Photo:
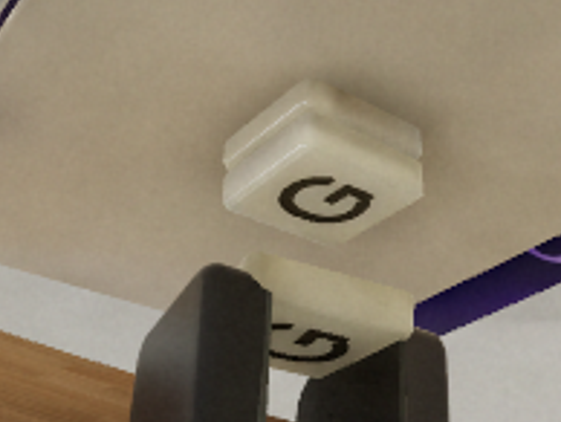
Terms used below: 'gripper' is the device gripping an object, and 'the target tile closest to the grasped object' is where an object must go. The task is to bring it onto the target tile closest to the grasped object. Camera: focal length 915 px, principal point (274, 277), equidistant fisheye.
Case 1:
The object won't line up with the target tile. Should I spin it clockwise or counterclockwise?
Spin it 15° clockwise.

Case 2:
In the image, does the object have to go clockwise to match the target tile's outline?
Yes.

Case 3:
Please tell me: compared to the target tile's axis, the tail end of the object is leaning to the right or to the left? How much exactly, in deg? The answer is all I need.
5° left

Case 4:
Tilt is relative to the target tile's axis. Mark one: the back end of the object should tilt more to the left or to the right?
right

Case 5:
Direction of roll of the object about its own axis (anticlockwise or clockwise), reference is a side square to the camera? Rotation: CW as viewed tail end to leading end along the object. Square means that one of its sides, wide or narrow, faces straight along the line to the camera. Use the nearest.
clockwise

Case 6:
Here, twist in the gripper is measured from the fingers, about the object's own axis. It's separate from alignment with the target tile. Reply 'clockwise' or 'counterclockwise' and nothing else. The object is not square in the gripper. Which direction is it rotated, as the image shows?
counterclockwise

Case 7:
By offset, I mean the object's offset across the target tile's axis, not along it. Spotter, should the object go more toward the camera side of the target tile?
No

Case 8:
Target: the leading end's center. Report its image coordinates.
(303, 303)

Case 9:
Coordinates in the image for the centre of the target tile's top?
(322, 203)

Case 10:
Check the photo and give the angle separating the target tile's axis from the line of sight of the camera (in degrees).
59

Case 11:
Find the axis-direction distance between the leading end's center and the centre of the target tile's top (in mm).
17.0

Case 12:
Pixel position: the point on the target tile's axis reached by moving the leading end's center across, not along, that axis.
(322, 326)

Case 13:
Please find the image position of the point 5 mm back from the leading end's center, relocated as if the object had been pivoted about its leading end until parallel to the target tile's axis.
(302, 345)

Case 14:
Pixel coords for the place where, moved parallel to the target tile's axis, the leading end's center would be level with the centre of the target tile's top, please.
(304, 175)
